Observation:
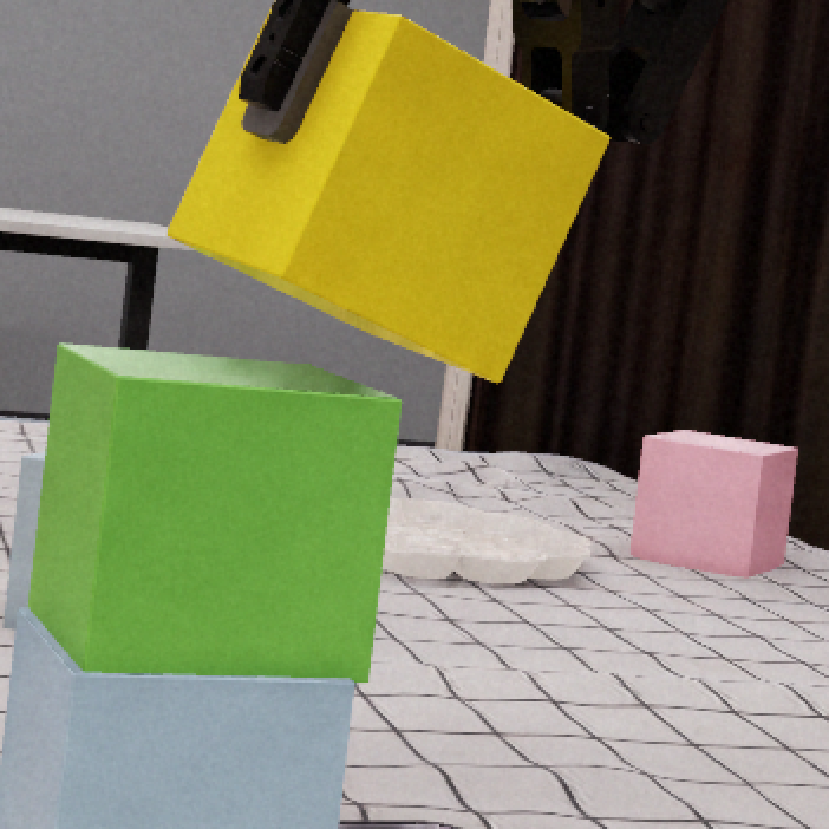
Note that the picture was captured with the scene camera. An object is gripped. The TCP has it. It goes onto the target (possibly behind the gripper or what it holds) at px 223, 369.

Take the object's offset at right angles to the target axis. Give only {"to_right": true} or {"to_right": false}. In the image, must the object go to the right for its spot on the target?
{"to_right": false}

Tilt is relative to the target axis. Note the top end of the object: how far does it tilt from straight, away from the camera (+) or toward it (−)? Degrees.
5.5°

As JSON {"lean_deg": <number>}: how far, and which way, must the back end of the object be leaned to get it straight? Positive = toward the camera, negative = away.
{"lean_deg": 5.5}

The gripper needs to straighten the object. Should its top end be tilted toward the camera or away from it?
toward

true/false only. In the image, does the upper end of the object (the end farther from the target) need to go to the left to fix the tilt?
true

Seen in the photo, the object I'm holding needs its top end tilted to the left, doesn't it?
Yes

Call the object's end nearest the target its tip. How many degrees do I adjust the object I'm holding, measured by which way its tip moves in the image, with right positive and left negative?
18.1°
